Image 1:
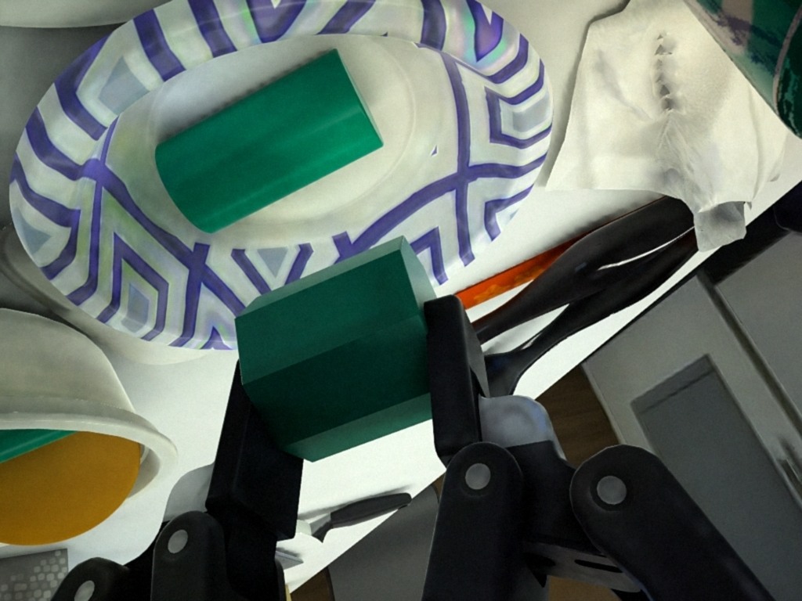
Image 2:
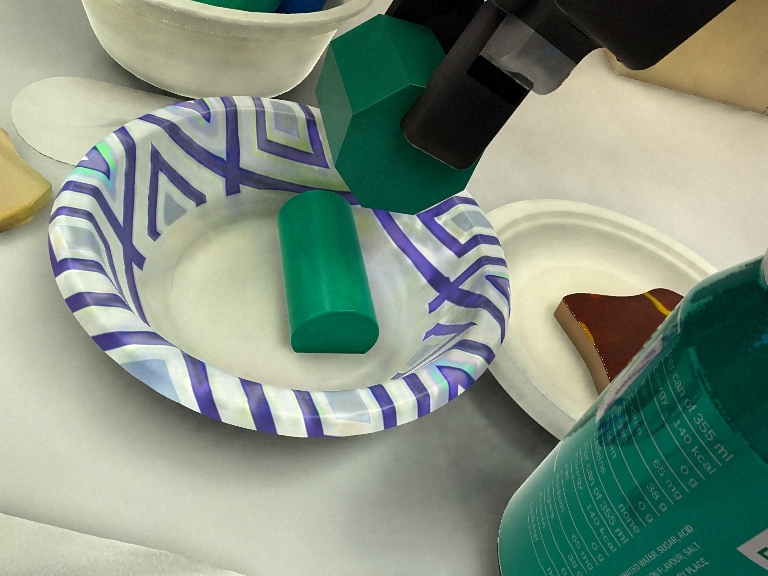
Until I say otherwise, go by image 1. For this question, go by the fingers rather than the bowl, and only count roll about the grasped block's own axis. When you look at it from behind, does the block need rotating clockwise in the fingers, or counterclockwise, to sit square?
counterclockwise
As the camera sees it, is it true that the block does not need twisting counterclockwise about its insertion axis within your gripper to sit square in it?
No
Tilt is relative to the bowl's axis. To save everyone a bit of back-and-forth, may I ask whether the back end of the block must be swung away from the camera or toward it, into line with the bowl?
Away
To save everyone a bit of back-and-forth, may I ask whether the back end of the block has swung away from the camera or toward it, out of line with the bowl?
Toward
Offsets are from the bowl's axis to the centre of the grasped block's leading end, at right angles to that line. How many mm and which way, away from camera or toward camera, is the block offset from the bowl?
16.1 mm toward the camera.
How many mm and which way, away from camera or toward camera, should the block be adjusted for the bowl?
16.1 mm away from the camera.
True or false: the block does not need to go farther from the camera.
False
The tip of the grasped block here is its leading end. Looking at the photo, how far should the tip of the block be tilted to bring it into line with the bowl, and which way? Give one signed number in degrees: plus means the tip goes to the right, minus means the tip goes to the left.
-3°
